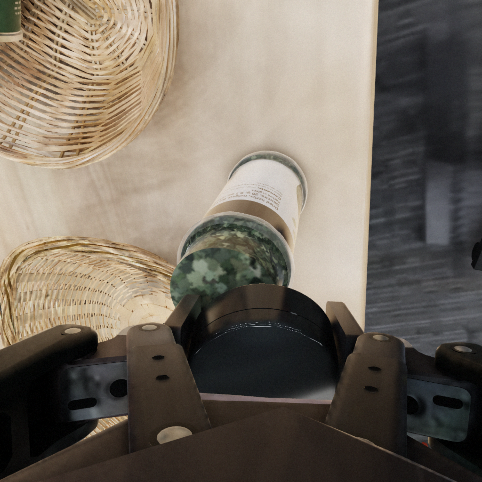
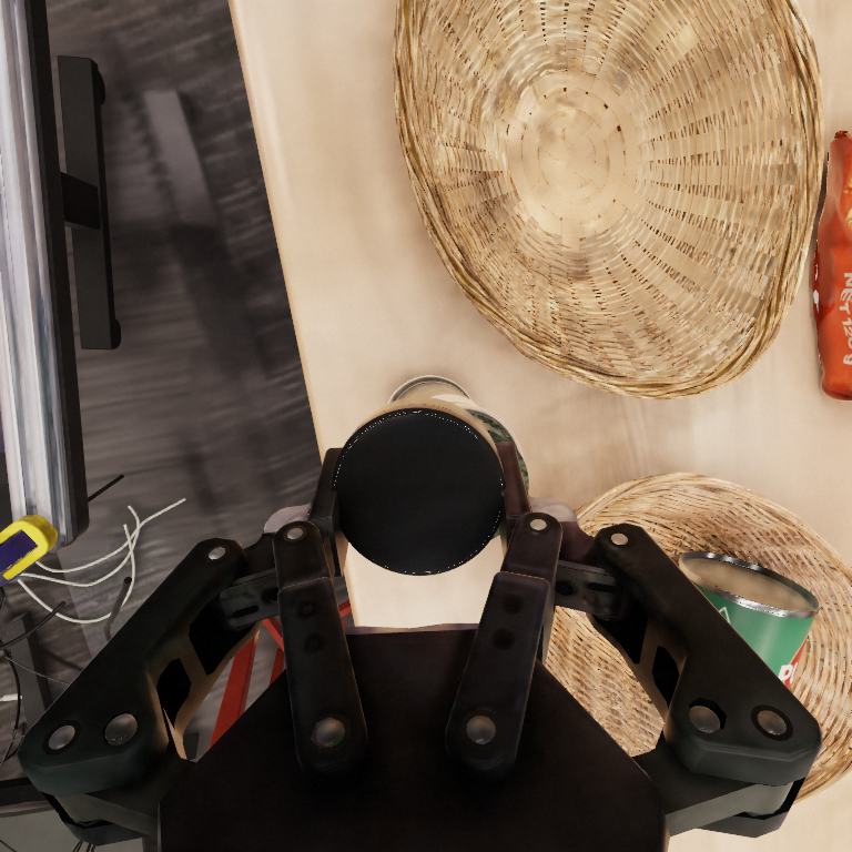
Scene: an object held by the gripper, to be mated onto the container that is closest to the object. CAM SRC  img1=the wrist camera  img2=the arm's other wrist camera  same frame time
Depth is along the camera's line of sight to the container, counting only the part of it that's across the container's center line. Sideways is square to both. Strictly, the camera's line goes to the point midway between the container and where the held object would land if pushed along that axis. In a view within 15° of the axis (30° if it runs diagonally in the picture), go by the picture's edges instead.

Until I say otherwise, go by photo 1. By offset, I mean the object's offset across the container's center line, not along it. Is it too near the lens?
No

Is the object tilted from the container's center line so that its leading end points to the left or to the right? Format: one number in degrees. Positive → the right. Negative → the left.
-9

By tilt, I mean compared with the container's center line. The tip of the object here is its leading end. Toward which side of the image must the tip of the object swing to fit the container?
Right

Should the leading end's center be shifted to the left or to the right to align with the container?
Left

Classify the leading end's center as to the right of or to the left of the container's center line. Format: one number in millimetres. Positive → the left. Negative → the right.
-18.6
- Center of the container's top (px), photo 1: (222, 297)
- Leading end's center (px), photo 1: (262, 342)
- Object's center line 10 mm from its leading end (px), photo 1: (262, 362)
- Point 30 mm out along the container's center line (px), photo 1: (200, 351)
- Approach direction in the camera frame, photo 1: [0.19, -0.44, 0.87]
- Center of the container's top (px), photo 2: (469, 487)
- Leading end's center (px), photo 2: (421, 475)
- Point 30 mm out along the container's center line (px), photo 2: (488, 519)
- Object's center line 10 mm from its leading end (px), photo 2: (419, 485)
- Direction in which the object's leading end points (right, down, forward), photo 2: [0.05, -0.20, 0.98]
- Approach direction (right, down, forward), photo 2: [-0.11, -0.20, 0.97]
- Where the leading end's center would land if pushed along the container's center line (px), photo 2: (417, 465)
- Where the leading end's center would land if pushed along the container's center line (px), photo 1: (267, 322)
